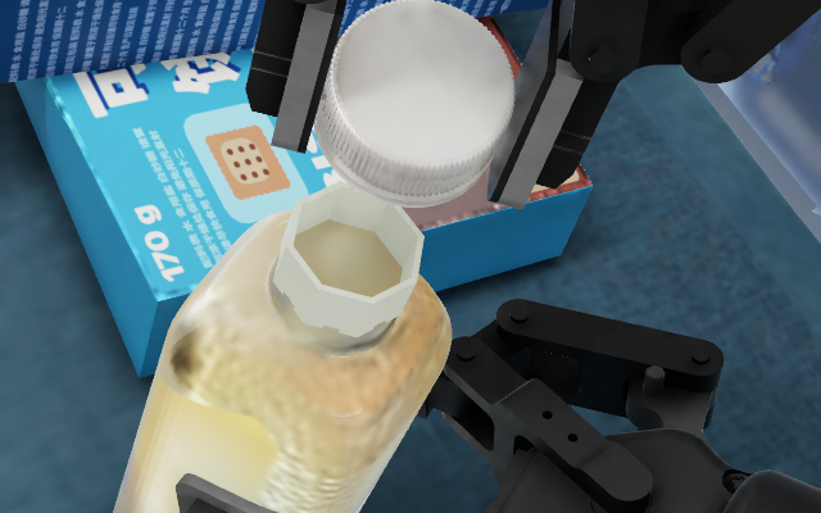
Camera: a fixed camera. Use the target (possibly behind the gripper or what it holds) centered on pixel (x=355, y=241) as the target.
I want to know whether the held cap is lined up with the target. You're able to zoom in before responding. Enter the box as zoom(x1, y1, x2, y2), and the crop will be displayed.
zoom(120, 0, 580, 460)
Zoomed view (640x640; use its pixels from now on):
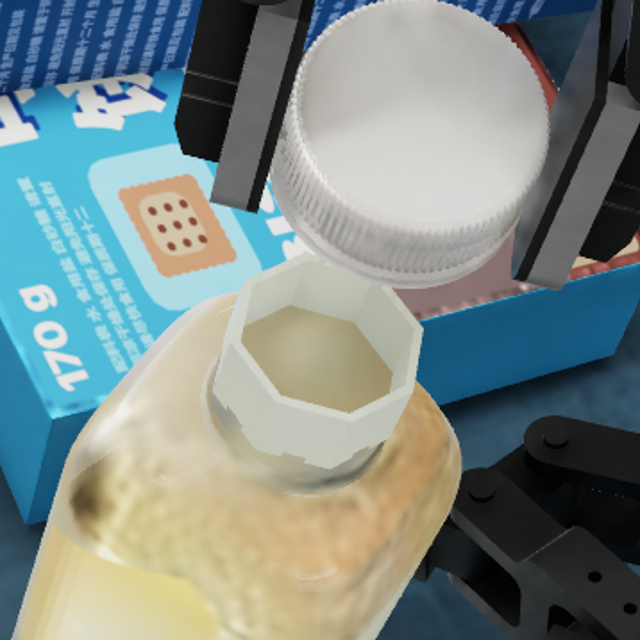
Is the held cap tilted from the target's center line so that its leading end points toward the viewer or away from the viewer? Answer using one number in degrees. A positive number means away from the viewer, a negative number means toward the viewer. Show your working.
Leading end at (398, 166)
10 mm back along its center line: (412, 136)
If it were straight, that would be at (417, 123)
The difference has a component of 13.0 px toward the viewer
At about 5.53 px/mm, that's 13.0 / 5.53 = 2.4 mm
Its upper end leans asin(2.4 / 10) = 14° that way, so its leading end points away from the viewer
Answer: 14
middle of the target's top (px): (327, 335)
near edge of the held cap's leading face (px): (350, 277)
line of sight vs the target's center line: 36°
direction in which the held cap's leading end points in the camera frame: [-0.19, 0.34, 0.92]
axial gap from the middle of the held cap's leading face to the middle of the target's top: 43.2 mm
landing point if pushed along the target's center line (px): (327, 333)
